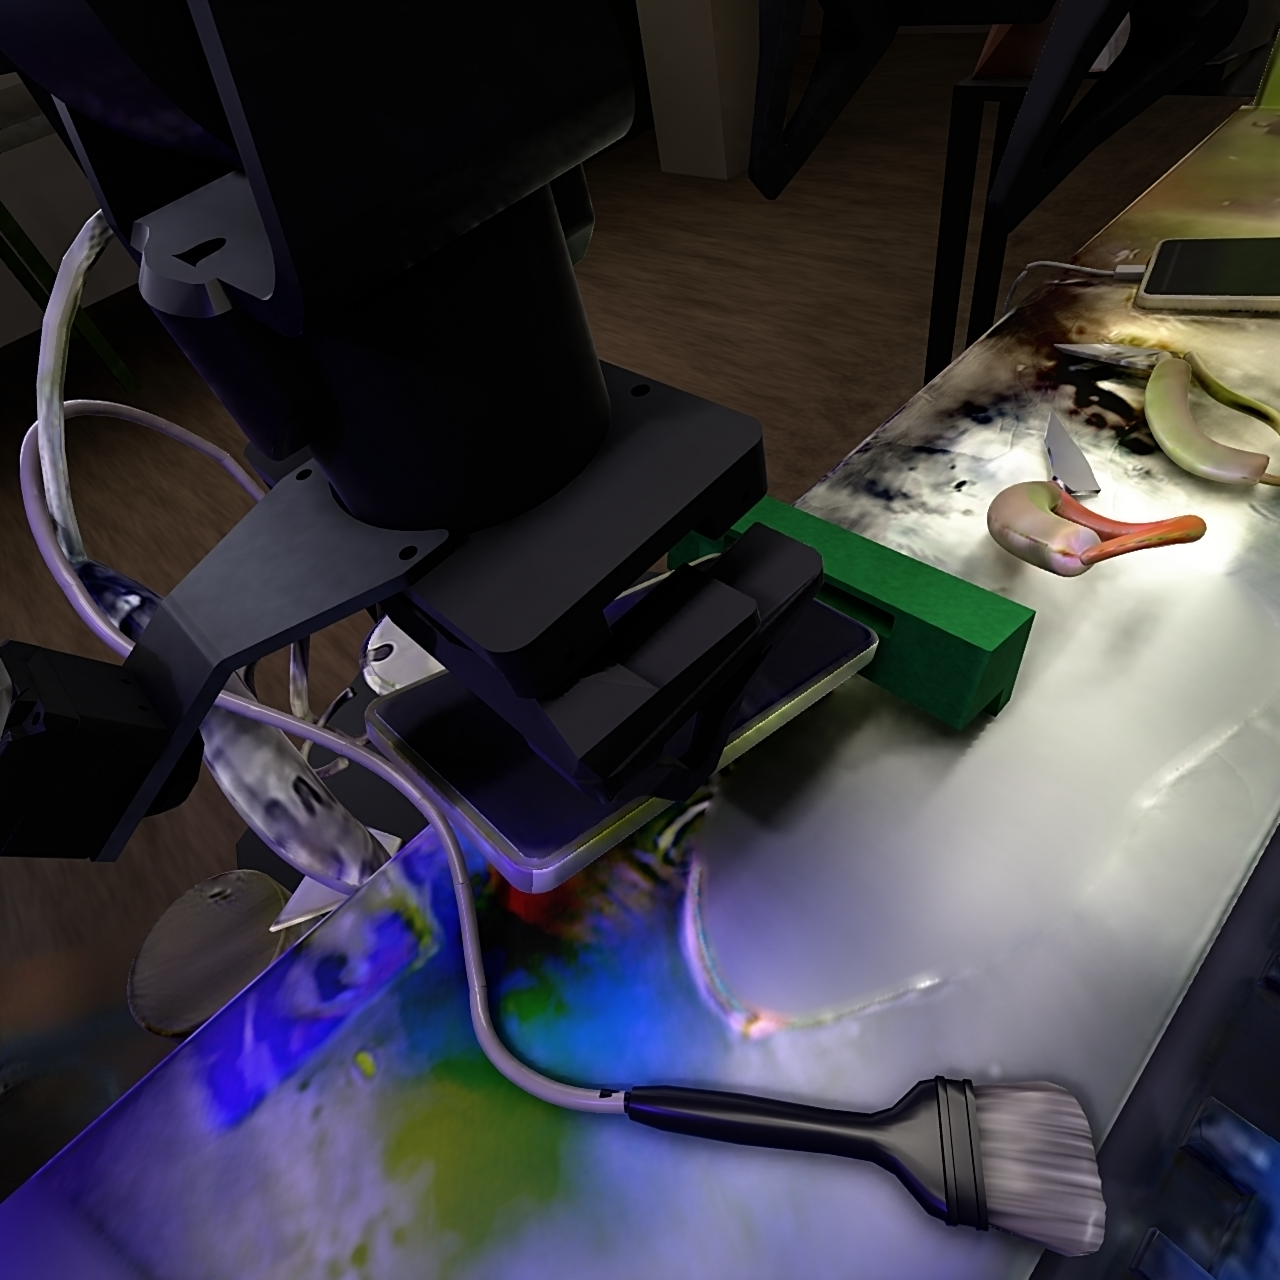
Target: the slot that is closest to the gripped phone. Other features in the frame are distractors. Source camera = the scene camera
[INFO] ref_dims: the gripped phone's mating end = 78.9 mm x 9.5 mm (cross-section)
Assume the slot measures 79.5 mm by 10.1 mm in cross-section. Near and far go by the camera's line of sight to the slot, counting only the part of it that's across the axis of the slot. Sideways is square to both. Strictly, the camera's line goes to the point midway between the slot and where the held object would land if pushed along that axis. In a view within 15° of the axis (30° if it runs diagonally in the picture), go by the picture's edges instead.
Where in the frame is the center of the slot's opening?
(801, 582)

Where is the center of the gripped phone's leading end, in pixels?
(796, 598)

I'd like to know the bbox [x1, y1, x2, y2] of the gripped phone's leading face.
[726, 552, 878, 650]

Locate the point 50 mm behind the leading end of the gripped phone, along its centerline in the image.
(713, 643)

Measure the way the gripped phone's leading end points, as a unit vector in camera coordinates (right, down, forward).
[0.71, -0.35, 0.61]

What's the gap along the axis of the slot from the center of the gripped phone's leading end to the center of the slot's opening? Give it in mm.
1.9 mm

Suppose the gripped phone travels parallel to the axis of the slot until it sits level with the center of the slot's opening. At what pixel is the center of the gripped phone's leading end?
(799, 596)

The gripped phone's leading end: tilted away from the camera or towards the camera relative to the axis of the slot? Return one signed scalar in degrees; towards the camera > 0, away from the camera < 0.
-3

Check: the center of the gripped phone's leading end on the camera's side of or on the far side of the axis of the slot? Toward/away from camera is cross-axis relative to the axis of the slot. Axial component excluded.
Far side

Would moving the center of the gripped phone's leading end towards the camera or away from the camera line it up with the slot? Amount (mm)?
Towards, 4.6 mm

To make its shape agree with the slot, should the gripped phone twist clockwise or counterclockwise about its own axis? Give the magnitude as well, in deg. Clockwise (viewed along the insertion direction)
Counterclockwise, 1°
